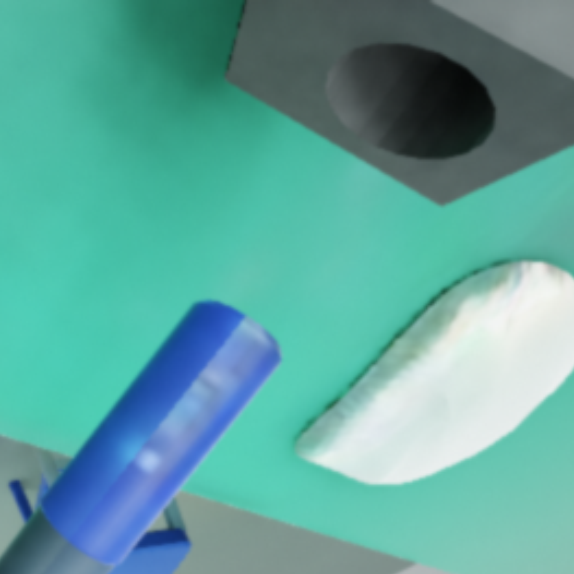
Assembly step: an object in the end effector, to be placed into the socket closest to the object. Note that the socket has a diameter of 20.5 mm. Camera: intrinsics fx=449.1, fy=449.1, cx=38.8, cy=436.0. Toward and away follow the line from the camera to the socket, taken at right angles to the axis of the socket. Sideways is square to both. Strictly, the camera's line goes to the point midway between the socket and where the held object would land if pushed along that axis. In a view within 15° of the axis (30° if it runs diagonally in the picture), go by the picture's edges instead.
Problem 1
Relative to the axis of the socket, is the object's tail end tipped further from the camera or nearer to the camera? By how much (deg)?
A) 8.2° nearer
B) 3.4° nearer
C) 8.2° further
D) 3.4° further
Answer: A
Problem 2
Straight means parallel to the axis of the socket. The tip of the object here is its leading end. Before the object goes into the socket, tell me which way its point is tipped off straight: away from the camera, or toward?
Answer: Away
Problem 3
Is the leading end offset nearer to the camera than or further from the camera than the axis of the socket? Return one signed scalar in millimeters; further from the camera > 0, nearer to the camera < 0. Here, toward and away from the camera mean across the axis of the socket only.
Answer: 4.5
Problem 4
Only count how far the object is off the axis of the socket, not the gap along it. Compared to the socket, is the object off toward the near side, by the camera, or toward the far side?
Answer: Toward the far side, 4.5 mm.
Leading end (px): [239, 327]
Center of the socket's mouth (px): [402, 107]
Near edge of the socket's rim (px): [441, 53]
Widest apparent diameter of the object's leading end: 107 px
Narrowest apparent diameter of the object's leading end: 28 px
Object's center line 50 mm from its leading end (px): [54, 562]
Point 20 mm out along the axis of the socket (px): [293, 251]
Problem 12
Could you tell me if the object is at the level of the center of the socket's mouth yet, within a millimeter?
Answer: No
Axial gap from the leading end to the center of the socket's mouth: 31.6 mm
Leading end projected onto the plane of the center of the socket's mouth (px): [391, 126]
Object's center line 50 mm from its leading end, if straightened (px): [68, 553]
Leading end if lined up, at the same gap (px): [239, 323]
